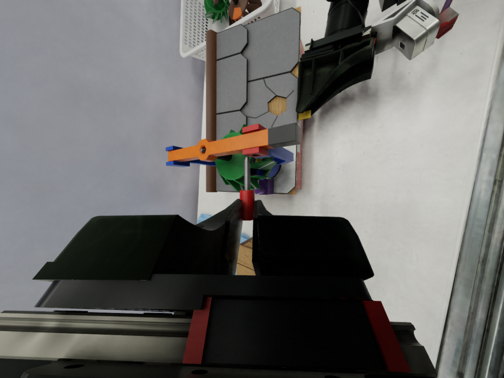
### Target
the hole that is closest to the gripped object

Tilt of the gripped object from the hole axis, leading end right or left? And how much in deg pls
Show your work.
Leading end at [247, 156]
50 mm back along its center line: [247, 208]
If it were straight, that would be at [247, 208]
The difference has a component of 0.3 px left
At about 1.03 px/mm, that's 0.3 / 1.03 = 0.3 mm
Its tail end leans asin(0.3 / 50) = 0° that way
=> 0°
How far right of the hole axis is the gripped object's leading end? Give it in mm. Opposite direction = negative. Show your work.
Leading end at [247, 156], hole at [255, 155]
Gap along the axis ≈ 1.5 mm
Pushed straight in, it lands at [247, 155]
Its miss has a component of 8.3 px left
Scale that way ≈ 1.04 px/mm
Offset = 8.3 / 1.04 = 8.0 mm
=> -8.0
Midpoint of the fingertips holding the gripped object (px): [247, 198]
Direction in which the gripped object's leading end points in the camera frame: [-0.01, -1.00, -0.04]
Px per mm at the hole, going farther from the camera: 0.2
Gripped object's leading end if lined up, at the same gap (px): [255, 156]
